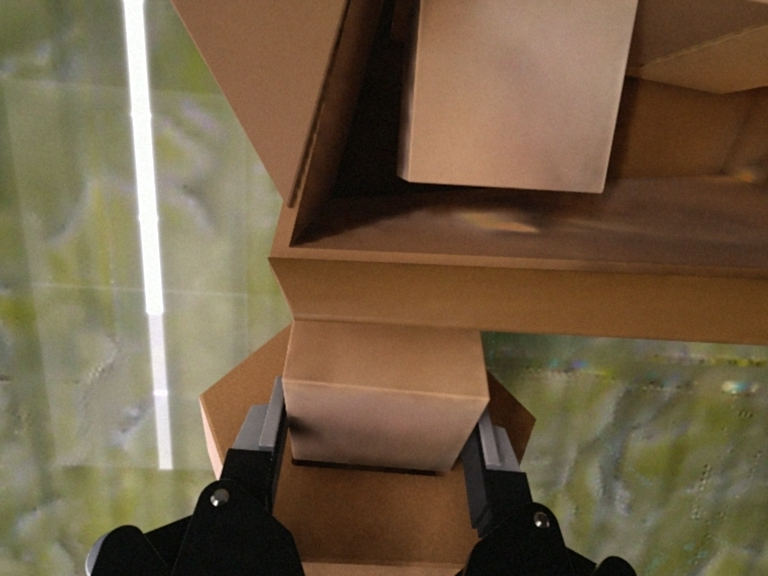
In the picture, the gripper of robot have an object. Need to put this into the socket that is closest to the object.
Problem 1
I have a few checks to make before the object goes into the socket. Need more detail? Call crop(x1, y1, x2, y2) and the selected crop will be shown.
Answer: crop(230, 200, 550, 520)
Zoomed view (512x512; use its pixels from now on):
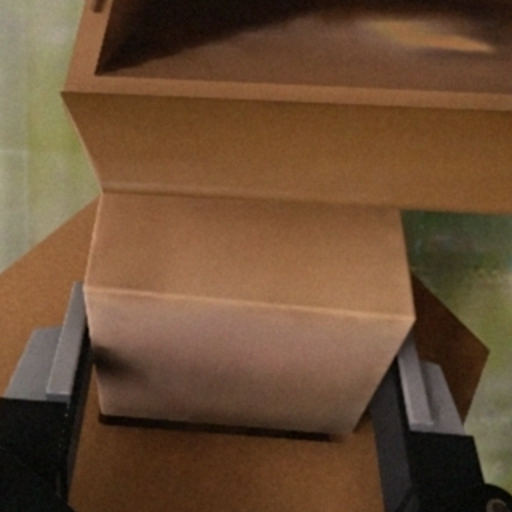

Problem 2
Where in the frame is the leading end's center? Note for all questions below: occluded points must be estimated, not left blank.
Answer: (231, 309)

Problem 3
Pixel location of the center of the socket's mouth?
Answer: (228, 331)

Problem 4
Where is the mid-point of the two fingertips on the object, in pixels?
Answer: (238, 307)

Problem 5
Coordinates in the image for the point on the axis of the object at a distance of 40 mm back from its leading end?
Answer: (249, 222)

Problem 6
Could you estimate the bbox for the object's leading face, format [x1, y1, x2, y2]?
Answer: [100, 203, 351, 436]

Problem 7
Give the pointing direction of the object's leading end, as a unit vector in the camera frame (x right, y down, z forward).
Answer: [-0.11, 0.63, 0.77]

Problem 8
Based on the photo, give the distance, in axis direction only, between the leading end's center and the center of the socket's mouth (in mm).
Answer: 8.5 mm

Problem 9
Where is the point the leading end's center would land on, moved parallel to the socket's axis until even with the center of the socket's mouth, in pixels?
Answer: (228, 331)

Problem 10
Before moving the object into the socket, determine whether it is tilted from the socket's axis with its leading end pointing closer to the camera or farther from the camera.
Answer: farther
